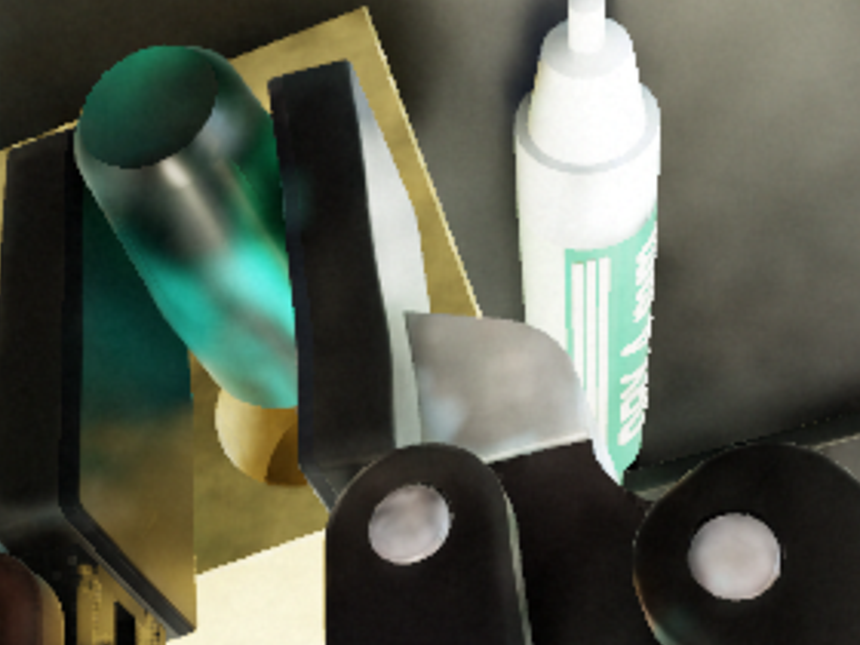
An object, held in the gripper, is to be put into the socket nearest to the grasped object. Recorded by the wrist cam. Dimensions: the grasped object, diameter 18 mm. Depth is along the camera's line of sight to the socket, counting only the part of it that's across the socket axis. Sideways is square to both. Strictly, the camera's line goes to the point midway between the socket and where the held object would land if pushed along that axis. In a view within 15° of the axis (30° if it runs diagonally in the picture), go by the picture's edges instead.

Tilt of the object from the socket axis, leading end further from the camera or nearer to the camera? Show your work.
Leading end at [290, 321]
30 mm back along its center line: [159, 139]
If it were straight, that would be at [170, 107]
The difference has a component of 20.9 px nearer to the camera
At about 8.89 px/mm, that's 20.9 / 8.89 = 2.4 mm
Its tail end leans asin(2.4 / 30) = 5° that way, so its leading end points further from the camera
So: further

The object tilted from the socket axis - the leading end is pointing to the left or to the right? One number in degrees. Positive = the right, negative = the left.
4

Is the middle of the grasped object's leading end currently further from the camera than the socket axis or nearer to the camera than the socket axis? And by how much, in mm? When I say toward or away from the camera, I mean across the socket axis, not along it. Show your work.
Leading end at [290, 321], socket at [310, 398]
Gap along the axis ≈ 10.0 mm
Pushed straight in, it lands at [321, 376]
Its miss has a component of 13.3 px further from the camera
Scale that way ≈ 8.24 px/mm
Offset = 13.3 / 8.24 = 1.6 mm
So: 1.6 mm further

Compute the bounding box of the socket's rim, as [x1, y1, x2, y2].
[216, 316, 406, 486]

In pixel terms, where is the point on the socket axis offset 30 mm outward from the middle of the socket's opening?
[200, 212]

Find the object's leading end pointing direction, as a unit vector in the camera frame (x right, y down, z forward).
[0.31, 0.46, 0.83]
